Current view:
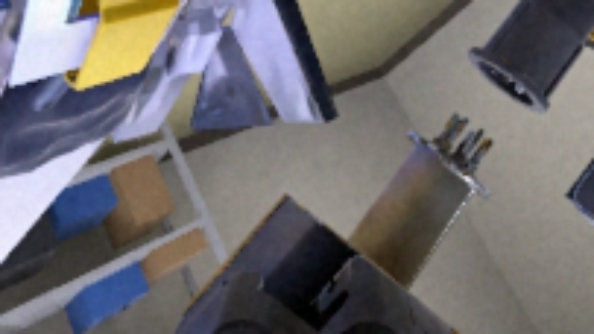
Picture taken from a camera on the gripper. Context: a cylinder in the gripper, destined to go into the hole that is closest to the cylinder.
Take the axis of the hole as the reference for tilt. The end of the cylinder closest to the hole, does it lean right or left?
It leans left.

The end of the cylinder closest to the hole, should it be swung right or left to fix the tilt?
It should be swung right.
